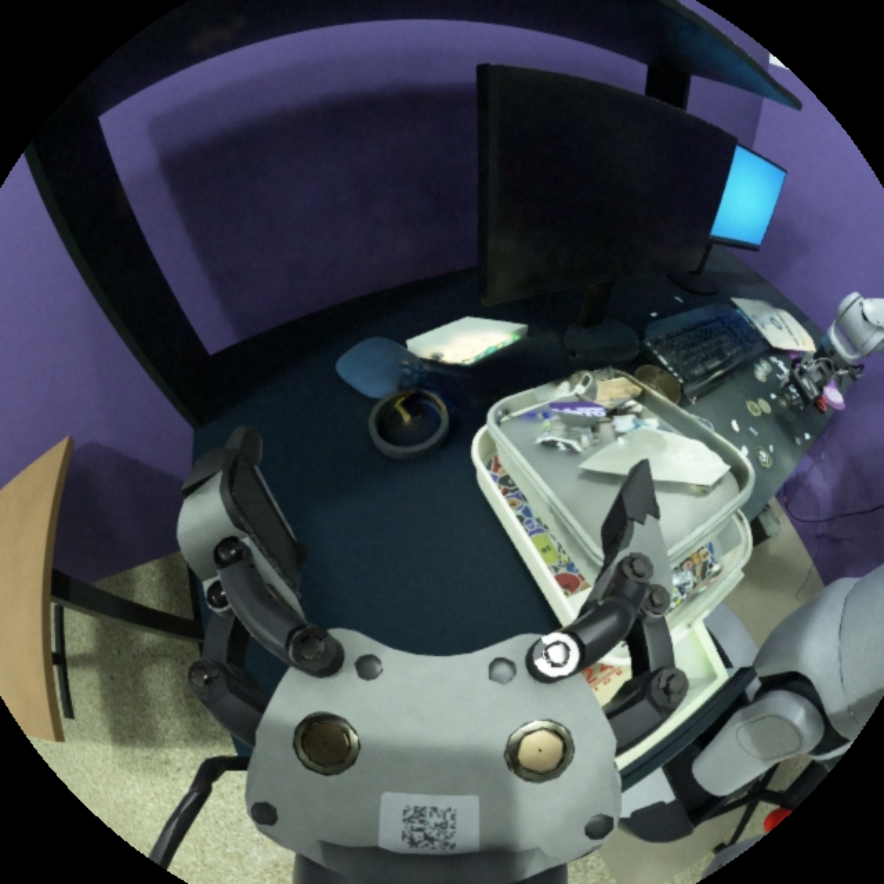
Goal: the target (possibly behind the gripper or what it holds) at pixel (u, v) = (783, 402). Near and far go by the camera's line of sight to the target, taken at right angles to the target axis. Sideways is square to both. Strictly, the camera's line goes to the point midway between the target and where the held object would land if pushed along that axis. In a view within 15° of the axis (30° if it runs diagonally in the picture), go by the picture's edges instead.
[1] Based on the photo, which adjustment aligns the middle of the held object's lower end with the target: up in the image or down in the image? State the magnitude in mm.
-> Can't tell exactly from this view: somewhere between 6 mm up and 7 mm down. I'd look again from closer, or from another side.

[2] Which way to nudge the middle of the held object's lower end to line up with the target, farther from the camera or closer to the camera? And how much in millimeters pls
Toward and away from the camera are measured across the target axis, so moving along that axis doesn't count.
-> Unclear from this view: probably between 30 mm closer and 0 mm. A closer look or another angle would help.

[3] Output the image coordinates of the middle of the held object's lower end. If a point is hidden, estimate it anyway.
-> (787, 396)

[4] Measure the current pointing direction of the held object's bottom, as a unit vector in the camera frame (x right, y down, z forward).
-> [0.01, 0.43, 0.90]

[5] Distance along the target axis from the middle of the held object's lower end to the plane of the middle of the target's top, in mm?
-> Unclear from this far: probably 0 to 46 mm. A closer look would help.

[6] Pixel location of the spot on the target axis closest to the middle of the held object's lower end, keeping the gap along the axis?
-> (785, 400)

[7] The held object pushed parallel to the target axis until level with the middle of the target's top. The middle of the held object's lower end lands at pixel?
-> (785, 399)
